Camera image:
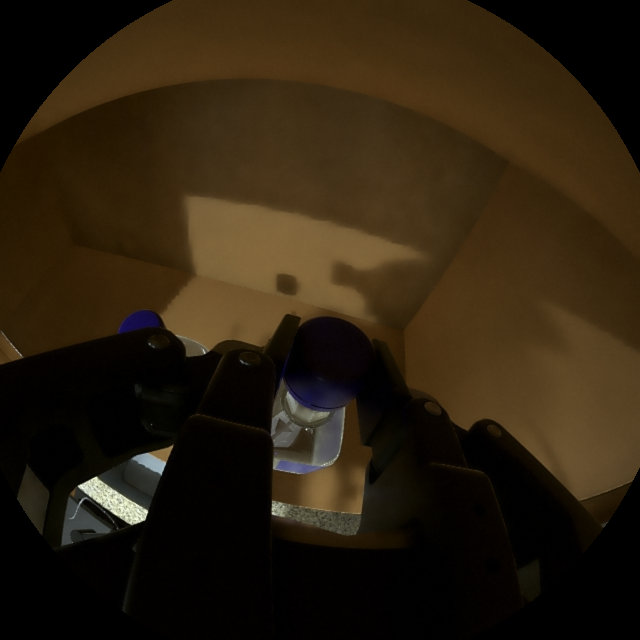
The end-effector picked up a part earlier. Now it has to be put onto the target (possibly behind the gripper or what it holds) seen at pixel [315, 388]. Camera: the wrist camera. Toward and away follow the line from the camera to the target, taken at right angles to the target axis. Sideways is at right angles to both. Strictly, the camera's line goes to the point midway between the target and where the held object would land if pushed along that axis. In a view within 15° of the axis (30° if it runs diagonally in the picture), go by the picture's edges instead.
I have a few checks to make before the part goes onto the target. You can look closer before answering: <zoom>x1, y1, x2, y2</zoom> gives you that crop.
<zoom>250, 330, 400, 480</zoom>
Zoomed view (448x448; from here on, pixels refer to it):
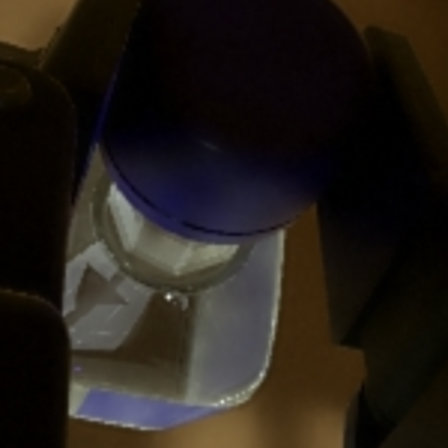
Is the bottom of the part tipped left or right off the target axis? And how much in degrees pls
Left, 1 deg
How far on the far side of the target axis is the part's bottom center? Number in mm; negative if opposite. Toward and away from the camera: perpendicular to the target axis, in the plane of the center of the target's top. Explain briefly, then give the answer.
Bottom at (214, 136), target at (195, 174)
Gap along the axis ≈ 24.8 mm
Pushed straight on, it lands at (181, 202)
Its miss has a component of 31.2 px towards the camera
Scale that way ≈ 5.6 px/mm
Offset = 31.2 / 5.6 = 5.6 mm
Answer: -5.6
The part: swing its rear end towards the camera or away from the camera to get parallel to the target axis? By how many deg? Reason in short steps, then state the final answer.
Bottom at (214, 136)
20 mm back along its center line: (262, 44)
If it were straight, that would be at (253, 54)
The difference has a component of 13.2 px away from the camera
At about 7.45 px/mm, that's 13.2 / 7.45 = 1.8 mm
Its rear end leans asin(1.8 / 20) = 5° that way, so its bottom points towards the camera
Answer: Towards, 5 deg
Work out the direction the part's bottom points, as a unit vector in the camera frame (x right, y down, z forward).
[-0.26, 0.67, 0.70]
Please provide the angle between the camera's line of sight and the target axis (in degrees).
25 deg
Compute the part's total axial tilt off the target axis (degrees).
5 deg
